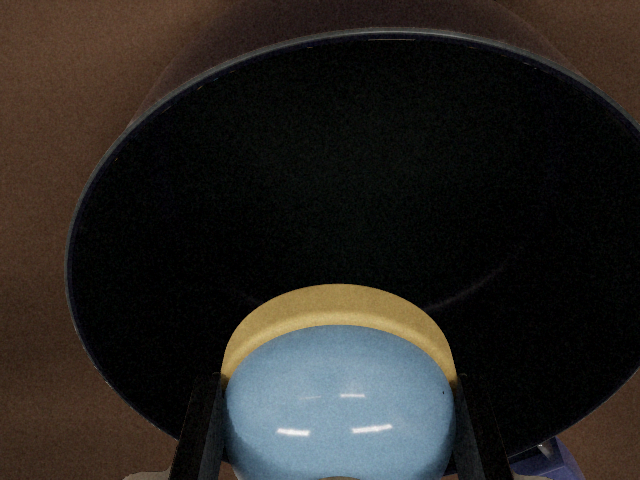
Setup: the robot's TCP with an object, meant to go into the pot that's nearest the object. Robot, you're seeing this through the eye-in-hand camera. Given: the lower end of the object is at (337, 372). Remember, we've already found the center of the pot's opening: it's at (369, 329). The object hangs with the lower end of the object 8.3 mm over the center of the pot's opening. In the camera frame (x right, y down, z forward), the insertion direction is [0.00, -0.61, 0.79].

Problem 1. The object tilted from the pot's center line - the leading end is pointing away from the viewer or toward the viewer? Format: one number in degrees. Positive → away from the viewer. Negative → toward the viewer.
5
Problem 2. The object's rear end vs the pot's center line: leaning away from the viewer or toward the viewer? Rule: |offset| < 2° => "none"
toward
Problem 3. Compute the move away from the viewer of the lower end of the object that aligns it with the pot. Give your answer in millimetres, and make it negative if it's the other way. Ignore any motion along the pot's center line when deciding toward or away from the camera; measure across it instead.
-8.4
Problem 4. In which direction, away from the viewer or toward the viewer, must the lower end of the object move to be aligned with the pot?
toward
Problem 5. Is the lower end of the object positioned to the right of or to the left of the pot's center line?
left
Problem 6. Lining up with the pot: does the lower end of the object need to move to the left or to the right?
right
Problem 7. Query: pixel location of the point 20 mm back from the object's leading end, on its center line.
(338, 430)
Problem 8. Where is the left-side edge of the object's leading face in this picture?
(225, 377)
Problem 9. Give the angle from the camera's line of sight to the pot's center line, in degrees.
47
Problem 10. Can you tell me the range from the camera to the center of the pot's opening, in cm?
16.3 cm
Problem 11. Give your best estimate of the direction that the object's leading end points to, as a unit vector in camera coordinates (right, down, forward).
[0.02, -0.54, 0.84]
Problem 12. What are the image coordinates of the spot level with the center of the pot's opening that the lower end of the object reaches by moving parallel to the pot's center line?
(336, 350)
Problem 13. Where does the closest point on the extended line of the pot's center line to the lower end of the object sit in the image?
(371, 351)
